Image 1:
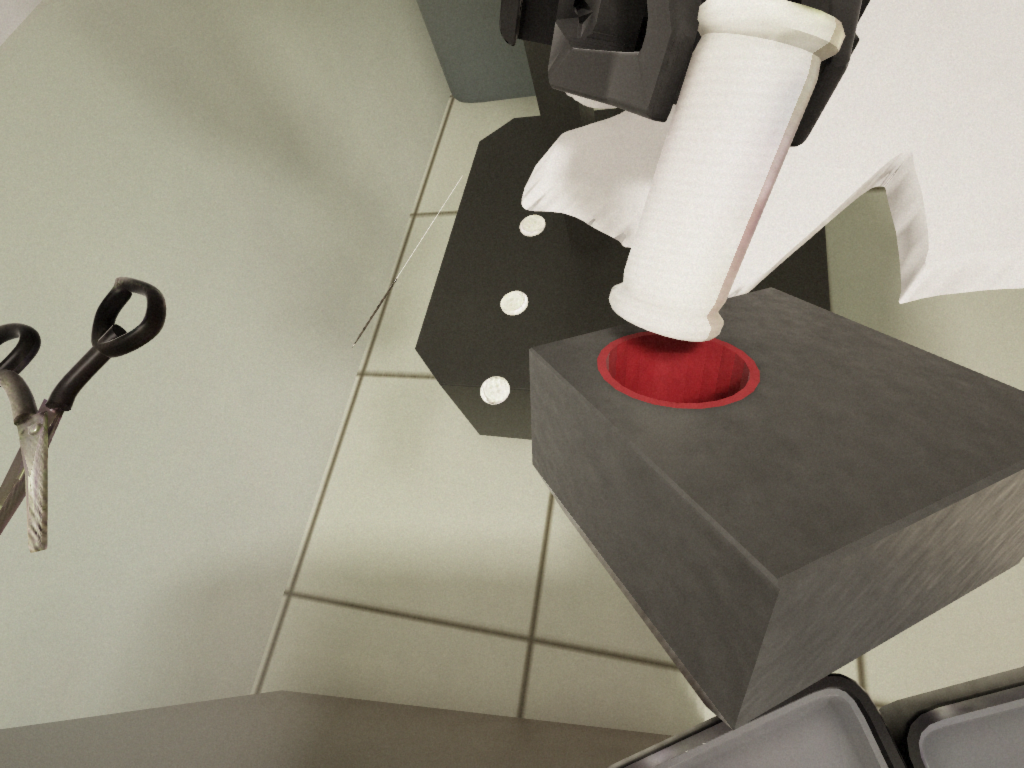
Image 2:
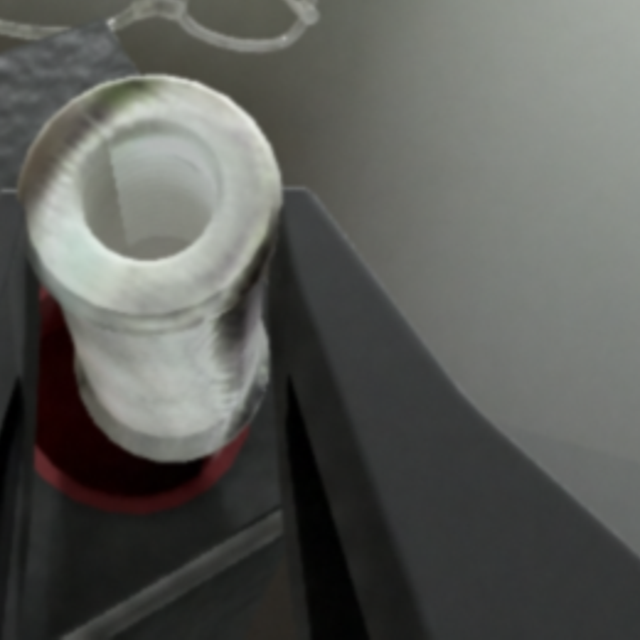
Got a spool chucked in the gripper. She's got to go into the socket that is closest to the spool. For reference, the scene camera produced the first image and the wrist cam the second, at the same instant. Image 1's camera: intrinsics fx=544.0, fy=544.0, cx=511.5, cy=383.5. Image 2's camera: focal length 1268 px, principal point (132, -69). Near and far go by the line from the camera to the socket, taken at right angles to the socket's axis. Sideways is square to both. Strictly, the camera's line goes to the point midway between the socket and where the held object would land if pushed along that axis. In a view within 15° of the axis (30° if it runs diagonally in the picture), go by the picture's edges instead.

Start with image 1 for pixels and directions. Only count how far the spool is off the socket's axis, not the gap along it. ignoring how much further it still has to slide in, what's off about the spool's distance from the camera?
it's too far
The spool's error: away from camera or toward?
Away from the camera.
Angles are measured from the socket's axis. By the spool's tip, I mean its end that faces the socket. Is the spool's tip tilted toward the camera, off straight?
Yes.
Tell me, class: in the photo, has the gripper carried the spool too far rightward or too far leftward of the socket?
It has carried it too far leftward.
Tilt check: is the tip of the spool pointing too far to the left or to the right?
left
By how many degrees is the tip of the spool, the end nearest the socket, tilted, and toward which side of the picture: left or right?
13° to the left
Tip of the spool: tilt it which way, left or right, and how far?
13° to the right
